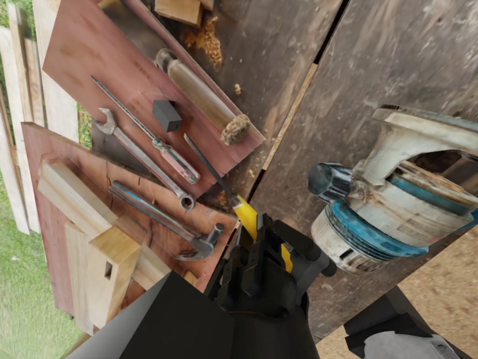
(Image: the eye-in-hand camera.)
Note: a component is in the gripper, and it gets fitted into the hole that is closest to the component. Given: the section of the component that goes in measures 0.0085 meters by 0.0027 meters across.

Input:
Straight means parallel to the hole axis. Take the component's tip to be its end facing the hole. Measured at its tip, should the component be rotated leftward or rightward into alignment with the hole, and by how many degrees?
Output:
Rightward, 1.6°

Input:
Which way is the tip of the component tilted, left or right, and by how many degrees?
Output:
Left, 1.6 degrees
